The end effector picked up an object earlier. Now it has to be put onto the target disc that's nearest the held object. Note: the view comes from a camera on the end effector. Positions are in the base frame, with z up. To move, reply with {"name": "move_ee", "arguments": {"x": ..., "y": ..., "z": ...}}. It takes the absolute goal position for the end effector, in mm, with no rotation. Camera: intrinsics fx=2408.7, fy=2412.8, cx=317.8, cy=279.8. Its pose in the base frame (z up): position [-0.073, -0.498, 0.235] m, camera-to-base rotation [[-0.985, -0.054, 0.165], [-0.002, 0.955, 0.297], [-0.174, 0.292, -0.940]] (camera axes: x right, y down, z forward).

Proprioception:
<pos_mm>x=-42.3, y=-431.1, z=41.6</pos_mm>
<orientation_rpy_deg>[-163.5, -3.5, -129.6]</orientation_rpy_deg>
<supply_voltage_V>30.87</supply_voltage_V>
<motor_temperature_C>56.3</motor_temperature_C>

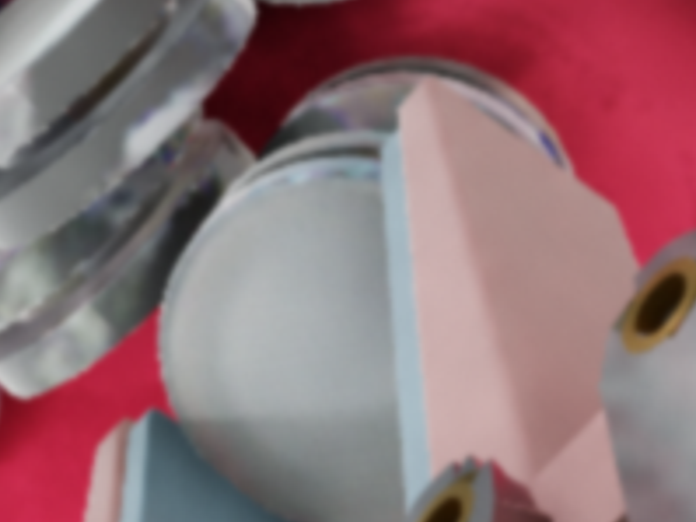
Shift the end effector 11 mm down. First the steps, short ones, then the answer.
Now at x=-42.3, y=-431.1, z=41.6
Move by x=0.0, y=0.0, z=-11.0
x: -42.3 + 0.0 = -42.3
y: -431.1 + 0.0 = -431.1
z: 41.6 - 11.0 = 30.6
Answer: {"name": "move_ee", "arguments": {"x": -42.3, "y": -431.1, "z": 30.6}}
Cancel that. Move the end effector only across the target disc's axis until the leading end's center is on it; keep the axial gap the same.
{"name": "move_ee", "arguments": {"x": -42.2, "y": -430.9, "z": 41.6}}
